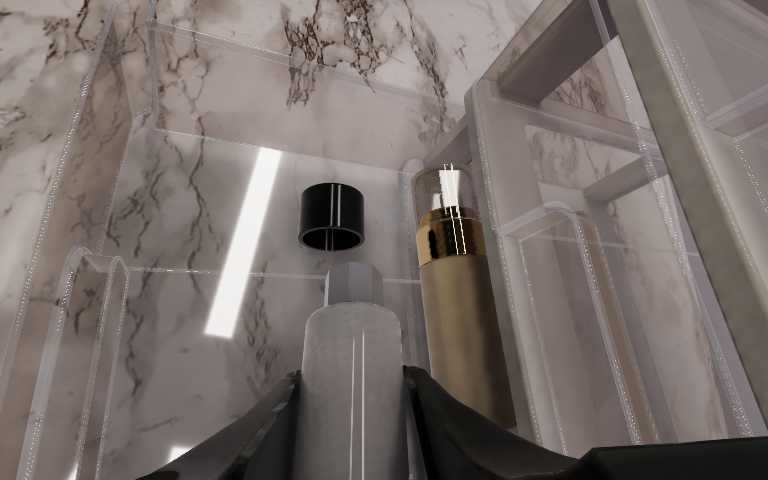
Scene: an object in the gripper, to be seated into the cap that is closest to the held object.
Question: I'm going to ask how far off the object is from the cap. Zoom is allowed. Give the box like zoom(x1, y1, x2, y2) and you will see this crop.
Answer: zoom(140, 110, 510, 480)
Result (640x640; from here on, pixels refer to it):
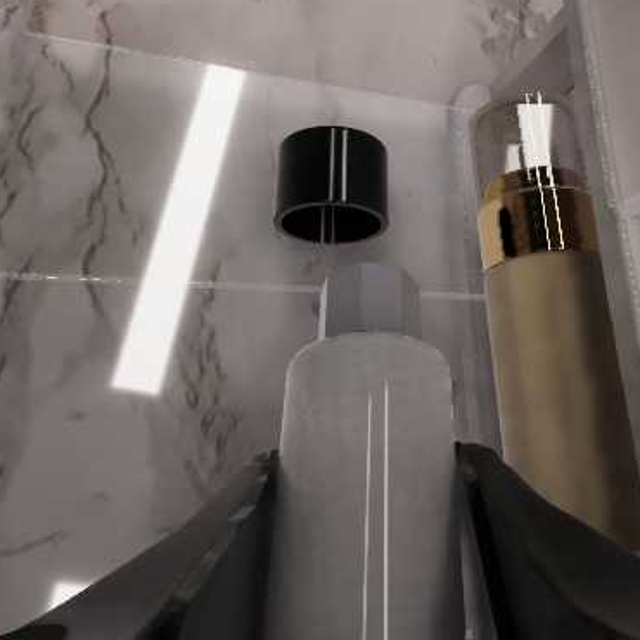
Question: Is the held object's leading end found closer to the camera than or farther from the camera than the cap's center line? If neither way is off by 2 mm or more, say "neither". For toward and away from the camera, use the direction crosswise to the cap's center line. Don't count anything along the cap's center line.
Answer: Closer
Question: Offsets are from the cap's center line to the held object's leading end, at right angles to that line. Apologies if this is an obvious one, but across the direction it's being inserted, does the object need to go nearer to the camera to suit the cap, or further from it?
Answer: further
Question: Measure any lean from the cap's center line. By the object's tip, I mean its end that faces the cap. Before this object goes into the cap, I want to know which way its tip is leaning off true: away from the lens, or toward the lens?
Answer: Away from the lens
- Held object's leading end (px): (370, 288)
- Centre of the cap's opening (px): (331, 225)
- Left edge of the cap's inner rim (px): (280, 224)
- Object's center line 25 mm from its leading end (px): (368, 391)
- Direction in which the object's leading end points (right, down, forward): [-0.03, -0.80, 0.60]
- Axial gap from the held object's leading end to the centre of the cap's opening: 17 mm
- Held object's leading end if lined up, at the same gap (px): (330, 294)
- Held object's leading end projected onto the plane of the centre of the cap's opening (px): (369, 218)
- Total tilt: 15°
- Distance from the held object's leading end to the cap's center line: 10 mm
